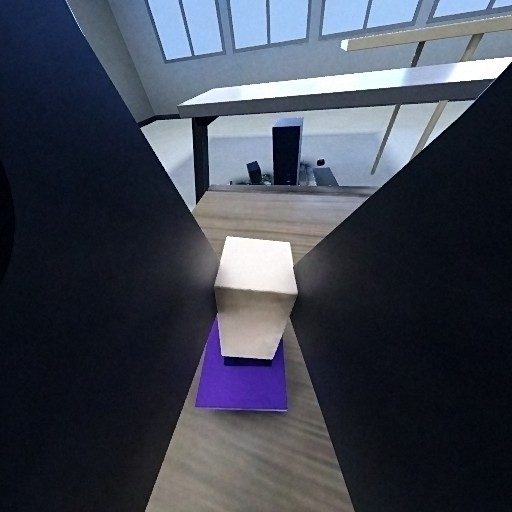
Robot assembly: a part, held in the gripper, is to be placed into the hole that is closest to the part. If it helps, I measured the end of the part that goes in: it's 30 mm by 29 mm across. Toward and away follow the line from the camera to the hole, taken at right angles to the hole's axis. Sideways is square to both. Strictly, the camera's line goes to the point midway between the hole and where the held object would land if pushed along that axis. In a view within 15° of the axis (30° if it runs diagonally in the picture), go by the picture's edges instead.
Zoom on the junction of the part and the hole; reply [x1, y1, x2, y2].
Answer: [130, 170, 310, 350]
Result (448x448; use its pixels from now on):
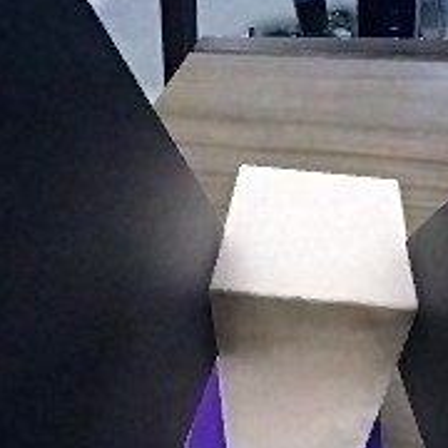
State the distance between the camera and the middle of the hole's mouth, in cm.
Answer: 13.7 cm
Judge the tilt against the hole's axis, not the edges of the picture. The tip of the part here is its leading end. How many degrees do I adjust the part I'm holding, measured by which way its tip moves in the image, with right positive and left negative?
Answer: 12.8°
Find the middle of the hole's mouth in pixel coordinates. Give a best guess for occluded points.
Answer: (295, 425)
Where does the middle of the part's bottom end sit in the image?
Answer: (296, 406)
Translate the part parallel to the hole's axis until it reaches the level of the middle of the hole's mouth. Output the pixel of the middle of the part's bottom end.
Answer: (303, 425)
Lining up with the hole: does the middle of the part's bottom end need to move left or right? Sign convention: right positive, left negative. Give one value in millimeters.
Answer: -2.1
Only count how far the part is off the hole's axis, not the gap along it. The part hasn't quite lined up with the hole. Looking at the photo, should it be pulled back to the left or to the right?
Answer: It should be pulled back to the left.
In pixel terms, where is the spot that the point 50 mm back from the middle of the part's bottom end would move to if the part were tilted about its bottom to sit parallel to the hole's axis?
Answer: (258, 304)
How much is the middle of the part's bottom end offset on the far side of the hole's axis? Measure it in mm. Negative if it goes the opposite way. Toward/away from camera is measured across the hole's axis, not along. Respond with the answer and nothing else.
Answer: -1.0
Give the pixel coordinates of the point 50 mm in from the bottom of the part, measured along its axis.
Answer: (316, 277)
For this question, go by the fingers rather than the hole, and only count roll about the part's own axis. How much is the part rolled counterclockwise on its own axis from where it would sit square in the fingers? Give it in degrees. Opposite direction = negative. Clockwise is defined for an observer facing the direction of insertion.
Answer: -1.6
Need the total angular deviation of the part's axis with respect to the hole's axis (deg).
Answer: 12.9°
